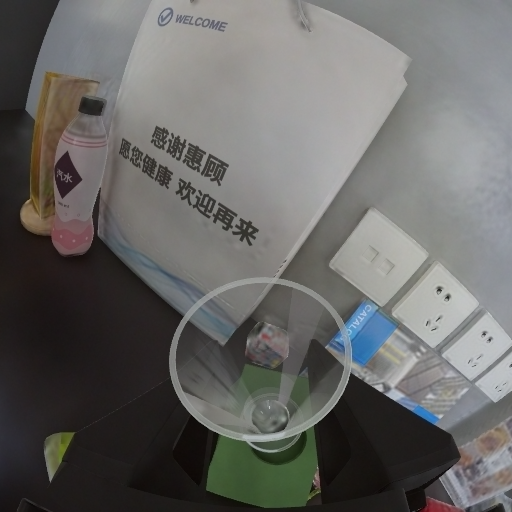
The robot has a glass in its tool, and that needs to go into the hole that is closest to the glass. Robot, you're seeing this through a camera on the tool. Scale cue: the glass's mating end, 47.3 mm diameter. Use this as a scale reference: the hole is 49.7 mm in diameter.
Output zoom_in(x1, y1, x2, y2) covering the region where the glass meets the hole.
zoom_in(150, 340, 320, 510)
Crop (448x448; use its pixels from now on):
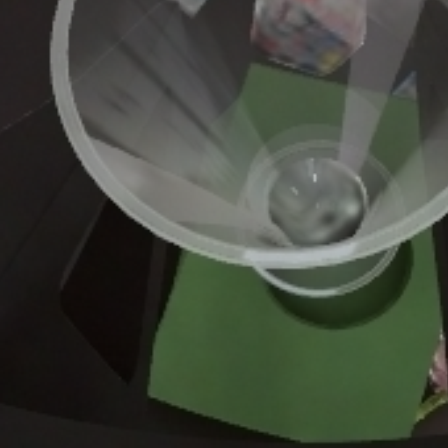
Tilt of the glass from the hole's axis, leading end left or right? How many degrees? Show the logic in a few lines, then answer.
Leading end at (319, 217)
50 mm back along its center line: (314, 186)
If it were straight, that would be at (318, 203)
The difference has a component of 4.2 px left
At about 4.75 px/mm, that's 4.2 / 4.75 = 0.9 mm
Its tail end leans asin(0.9 / 50) = 1° that way, so its leading end points right
Final answer: 1 degree right
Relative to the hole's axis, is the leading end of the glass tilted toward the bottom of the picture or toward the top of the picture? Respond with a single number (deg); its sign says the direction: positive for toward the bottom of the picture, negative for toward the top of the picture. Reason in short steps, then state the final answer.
Leading end at (319, 217)
50 mm back along its center line: (314, 186)
If it were straight, that would be at (318, 203)
The difference has a component of 16.7 px toward the top of the picture
At about 4.42 px/mm, that's 16.7 / 4.42 = 3.8 mm
Its tail end leans asin(3.8 / 50) = 4° that way, so its leading end points toward the bottom of the picture
Final answer: 4
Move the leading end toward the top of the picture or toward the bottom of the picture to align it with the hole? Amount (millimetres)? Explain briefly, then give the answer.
Leading end at (319, 217), hole at (336, 259)
Gap along the axis ≈ 33.7 mm
Pushed straight in, it lands at (320, 224)
Its miss has a component of 35.5 px toward the top of the picture
Scale that way ≈ 2.85 px/mm
Offset = 35.5 / 2.85 = 12.5 mm
Final answer: 12.5 mm down
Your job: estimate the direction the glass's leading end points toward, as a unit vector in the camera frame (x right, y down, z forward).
[0.08, 0.72, 0.69]
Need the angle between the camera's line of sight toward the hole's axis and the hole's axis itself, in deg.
1
